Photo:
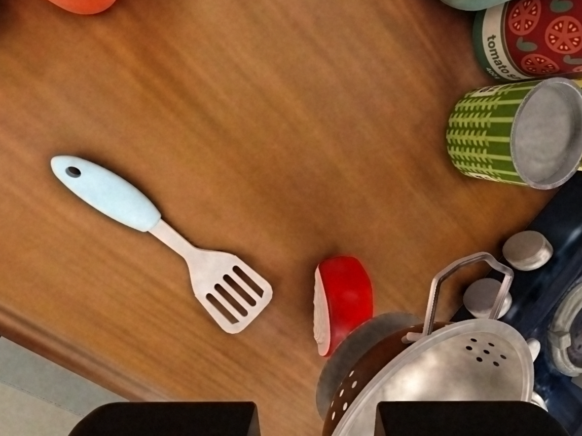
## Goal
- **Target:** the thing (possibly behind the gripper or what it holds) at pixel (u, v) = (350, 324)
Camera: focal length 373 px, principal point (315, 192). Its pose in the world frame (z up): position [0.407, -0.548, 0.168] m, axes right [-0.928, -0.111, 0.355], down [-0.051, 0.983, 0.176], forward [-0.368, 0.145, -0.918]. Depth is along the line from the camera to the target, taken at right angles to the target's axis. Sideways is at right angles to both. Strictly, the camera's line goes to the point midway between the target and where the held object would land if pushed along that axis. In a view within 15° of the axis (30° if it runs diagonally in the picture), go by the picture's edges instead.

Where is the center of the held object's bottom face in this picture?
(376, 372)
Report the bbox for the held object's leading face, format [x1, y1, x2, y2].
[315, 310, 430, 431]
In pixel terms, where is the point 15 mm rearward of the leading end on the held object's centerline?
(398, 397)
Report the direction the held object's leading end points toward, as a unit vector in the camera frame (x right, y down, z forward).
[-0.43, -0.26, 0.86]
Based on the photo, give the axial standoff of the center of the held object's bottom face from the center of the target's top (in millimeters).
38.8 mm
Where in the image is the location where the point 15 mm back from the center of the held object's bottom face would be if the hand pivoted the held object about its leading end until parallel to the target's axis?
(395, 395)
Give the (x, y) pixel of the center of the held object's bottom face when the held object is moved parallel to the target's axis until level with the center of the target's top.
(340, 327)
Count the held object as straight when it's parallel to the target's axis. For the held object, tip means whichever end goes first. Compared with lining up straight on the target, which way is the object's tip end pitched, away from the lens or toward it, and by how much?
Toward the lens, 7.2°
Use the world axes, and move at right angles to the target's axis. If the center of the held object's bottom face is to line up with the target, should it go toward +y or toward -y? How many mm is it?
-y, 1.2 mm
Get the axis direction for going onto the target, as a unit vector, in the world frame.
[0.00, 0.00, -1.00]
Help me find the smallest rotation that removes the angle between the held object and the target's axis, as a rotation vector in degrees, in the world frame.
[5, 5, 0]
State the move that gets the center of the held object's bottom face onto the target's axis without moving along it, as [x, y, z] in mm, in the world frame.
[-5.7, -1.2, 0.0]
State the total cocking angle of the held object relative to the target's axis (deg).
7.2°
